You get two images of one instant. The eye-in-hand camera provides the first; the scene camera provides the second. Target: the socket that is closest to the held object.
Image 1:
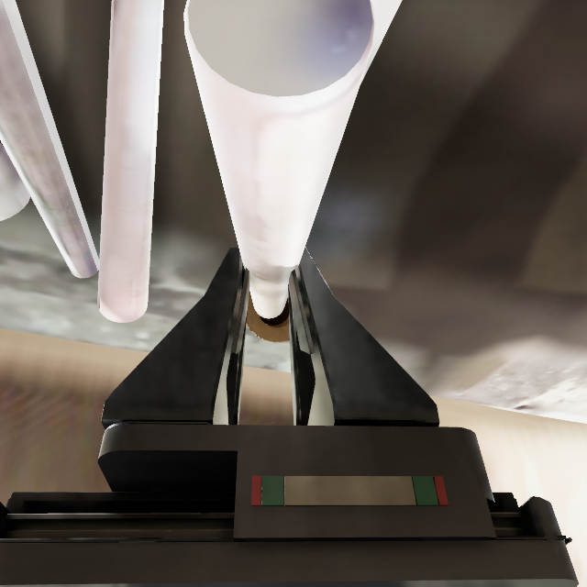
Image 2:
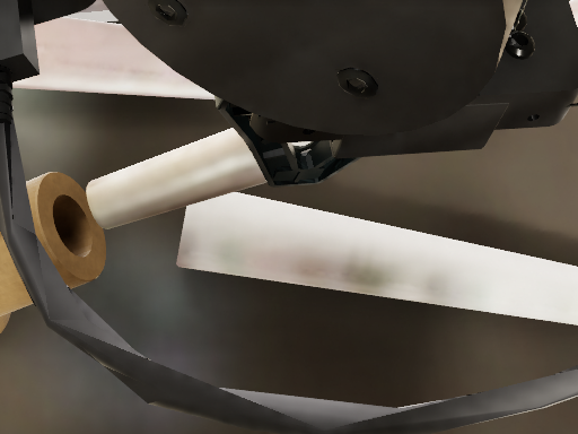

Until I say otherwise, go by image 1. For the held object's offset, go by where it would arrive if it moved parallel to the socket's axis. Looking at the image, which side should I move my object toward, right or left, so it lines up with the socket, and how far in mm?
Right, 4 mm
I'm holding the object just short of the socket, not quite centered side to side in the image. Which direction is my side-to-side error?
Leftward.
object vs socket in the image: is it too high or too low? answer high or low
high
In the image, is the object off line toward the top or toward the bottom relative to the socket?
Toward the top
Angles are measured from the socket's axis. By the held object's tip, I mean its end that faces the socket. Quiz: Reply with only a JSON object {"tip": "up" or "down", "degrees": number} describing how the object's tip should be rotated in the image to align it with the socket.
{"tip": "up", "degrees": 12}
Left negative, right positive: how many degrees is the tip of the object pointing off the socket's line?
3°
